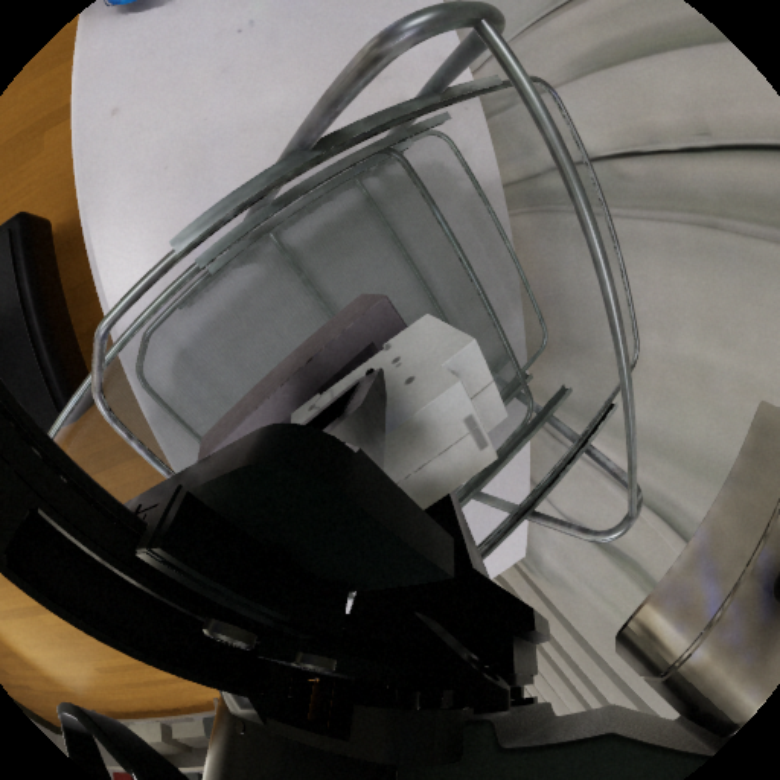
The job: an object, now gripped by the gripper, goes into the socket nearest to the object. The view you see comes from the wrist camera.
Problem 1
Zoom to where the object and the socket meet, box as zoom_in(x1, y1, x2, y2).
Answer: zoom_in(190, 70, 580, 460)
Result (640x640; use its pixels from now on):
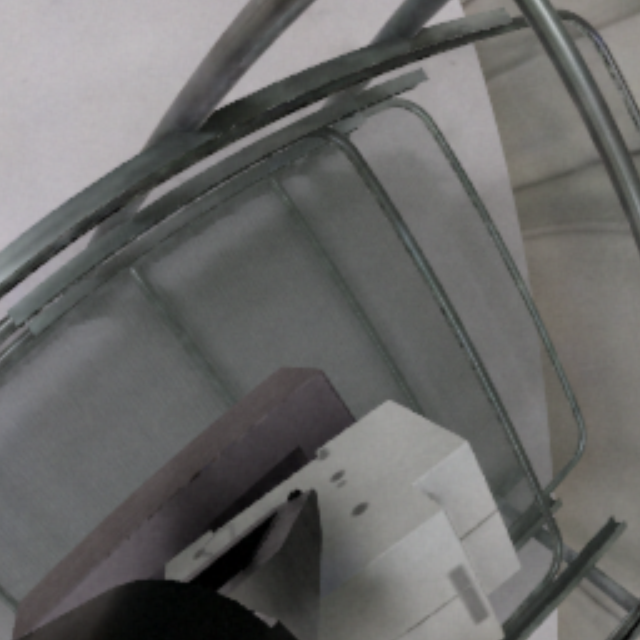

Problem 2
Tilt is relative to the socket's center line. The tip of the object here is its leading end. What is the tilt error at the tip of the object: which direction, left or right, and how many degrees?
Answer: Right, 11°

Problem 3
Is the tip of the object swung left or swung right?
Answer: It's swung right.

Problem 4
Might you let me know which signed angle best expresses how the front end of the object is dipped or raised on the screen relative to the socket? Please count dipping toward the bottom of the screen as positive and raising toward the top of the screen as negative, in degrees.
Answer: -8°

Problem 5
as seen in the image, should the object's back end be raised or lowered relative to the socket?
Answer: it should be raised.

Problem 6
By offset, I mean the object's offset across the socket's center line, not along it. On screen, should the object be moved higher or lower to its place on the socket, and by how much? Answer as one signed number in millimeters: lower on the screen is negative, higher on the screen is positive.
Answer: -17.6 mm

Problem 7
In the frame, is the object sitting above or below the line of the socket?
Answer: Above

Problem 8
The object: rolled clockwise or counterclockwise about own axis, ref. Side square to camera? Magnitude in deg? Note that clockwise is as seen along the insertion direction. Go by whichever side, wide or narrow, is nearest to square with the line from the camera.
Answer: 15° counterclockwise
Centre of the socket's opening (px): (233, 590)
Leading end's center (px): (307, 531)
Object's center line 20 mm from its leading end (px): (324, 573)
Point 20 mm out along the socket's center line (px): (255, 623)
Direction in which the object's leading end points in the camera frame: [-0.22, -0.44, 0.87]
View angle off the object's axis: 29°
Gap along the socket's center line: 10.8 mm
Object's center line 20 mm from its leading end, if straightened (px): (342, 558)
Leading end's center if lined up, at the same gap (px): (245, 607)
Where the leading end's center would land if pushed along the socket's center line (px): (292, 519)
